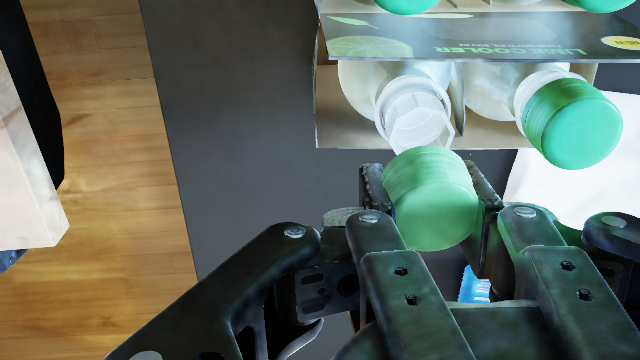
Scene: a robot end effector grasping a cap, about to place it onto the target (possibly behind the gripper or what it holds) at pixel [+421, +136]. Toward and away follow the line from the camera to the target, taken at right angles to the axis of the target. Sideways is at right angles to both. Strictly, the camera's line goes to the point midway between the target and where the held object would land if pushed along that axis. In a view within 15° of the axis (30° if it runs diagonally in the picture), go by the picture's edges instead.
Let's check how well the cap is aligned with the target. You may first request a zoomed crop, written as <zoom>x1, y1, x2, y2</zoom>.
<zoom>370, 70, 570, 270</zoom>
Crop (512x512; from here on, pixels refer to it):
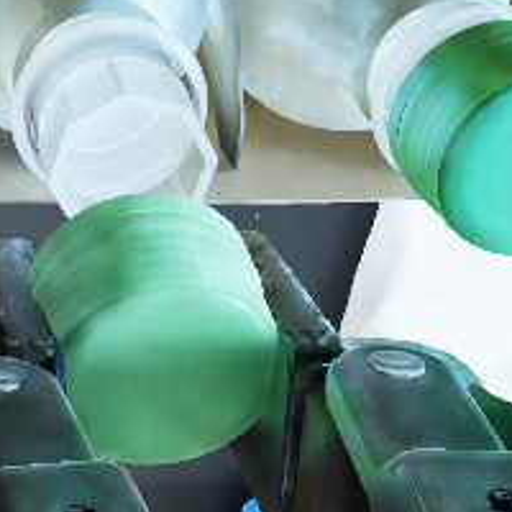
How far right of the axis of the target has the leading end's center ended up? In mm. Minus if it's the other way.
-4.3
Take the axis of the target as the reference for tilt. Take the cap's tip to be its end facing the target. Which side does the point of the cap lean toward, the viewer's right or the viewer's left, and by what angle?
The viewer's right, 2°
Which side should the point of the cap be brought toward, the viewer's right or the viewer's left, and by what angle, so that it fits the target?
The viewer's left, 2°
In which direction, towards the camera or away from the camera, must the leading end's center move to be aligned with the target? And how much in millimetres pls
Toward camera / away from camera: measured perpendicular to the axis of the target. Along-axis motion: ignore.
6.5 mm towards
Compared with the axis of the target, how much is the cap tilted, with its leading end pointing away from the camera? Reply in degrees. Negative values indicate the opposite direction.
-6
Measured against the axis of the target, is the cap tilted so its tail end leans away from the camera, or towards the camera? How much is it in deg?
6° away
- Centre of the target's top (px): [132, 171]
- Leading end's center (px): [137, 286]
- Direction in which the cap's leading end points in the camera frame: [-0.01, -0.58, 0.81]
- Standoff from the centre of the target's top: 15.2 mm
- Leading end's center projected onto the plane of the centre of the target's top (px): [116, 227]
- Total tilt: 6°
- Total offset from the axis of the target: 7.8 mm
